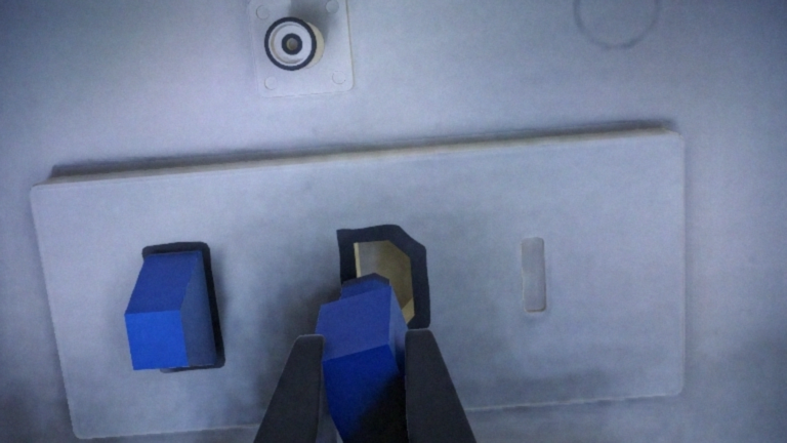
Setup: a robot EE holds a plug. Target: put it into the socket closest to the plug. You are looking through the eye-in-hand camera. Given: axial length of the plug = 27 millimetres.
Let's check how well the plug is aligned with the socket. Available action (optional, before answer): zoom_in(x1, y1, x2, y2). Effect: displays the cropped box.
zoom_in(290, 180, 540, 430)
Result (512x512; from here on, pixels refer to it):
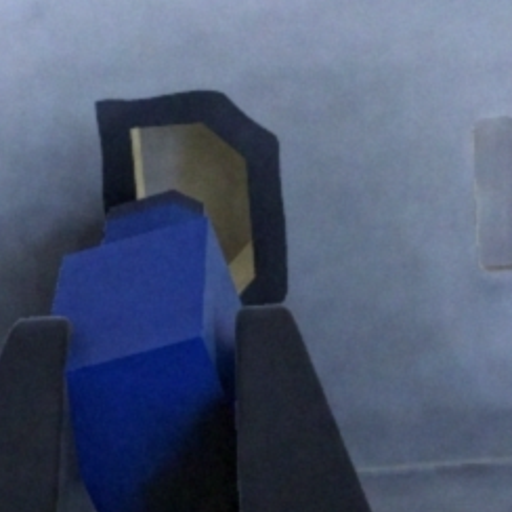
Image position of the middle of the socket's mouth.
(191, 227)
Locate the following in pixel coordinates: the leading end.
(183, 276)
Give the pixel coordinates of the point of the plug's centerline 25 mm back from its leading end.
(169, 462)
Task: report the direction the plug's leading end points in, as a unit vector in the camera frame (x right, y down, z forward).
[0.02, -0.42, 0.91]
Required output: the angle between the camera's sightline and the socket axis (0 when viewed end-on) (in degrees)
18 deg
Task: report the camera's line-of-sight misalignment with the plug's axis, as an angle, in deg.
32 deg
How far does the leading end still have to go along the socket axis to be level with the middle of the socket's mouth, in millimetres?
5 mm
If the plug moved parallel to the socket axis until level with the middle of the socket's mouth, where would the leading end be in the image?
(184, 257)
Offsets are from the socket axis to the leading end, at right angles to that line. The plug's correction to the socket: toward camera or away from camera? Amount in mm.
Toward camera, 3 mm.
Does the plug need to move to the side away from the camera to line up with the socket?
No
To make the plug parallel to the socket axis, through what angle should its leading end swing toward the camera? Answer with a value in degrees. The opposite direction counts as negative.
-12
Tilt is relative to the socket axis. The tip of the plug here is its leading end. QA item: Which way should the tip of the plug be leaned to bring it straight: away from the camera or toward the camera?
The tip should be leaned 12° away from the camera.
